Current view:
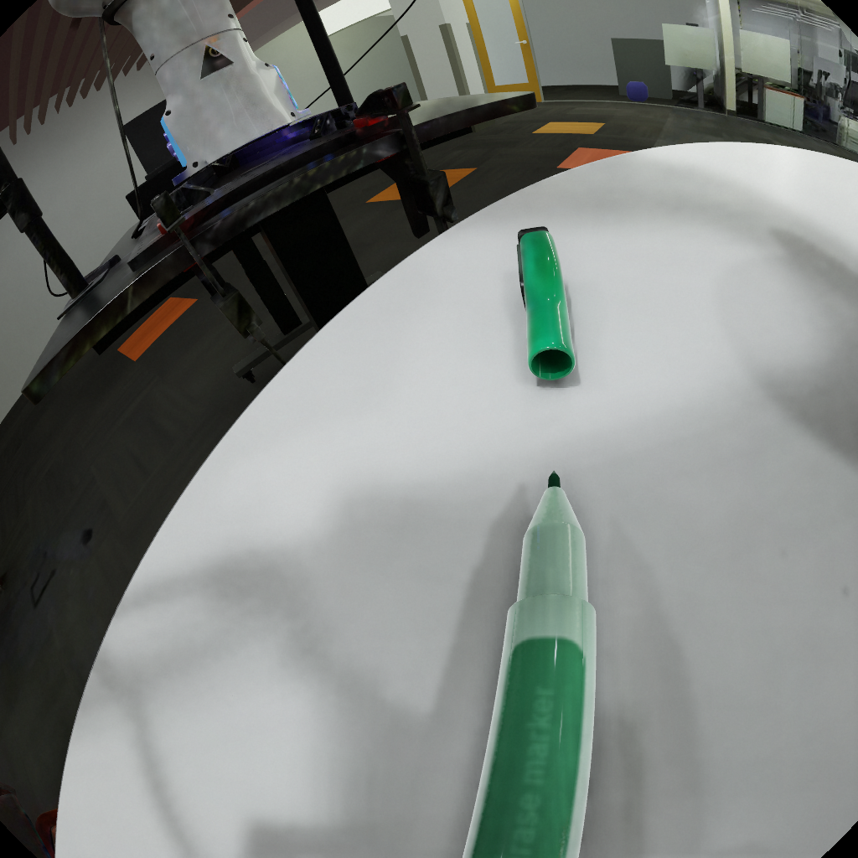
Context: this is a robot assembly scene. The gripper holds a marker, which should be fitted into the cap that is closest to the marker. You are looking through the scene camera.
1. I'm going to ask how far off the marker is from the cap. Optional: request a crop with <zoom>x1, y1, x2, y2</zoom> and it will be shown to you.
<zoom>310, 330, 750, 770</zoom>
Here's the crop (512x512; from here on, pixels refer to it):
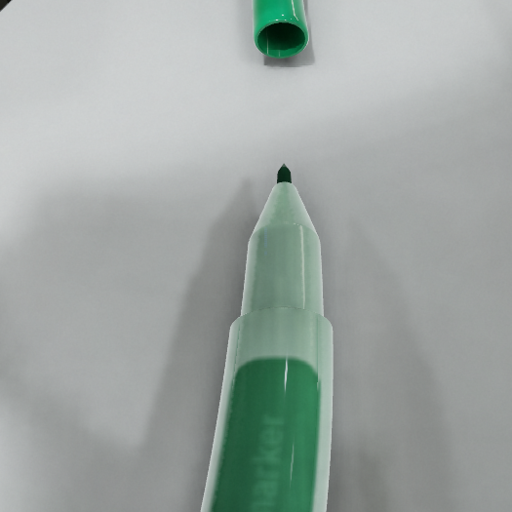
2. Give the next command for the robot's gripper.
Swing the marker's back end 18° to the far side, pivoting on its leading end. Move the marker 7.1 mm to the far side. Then guide it straight in.
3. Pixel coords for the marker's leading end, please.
[283, 163]
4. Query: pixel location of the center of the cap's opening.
[281, 40]
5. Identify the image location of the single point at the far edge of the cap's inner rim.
[282, 56]
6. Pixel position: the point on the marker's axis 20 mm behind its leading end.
[283, 290]
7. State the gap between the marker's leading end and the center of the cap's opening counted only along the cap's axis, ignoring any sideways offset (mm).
29.7
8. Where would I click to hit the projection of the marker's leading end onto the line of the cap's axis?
[291, 186]
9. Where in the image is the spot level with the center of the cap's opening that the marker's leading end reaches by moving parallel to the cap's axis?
[272, 12]
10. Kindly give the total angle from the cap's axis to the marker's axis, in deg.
18
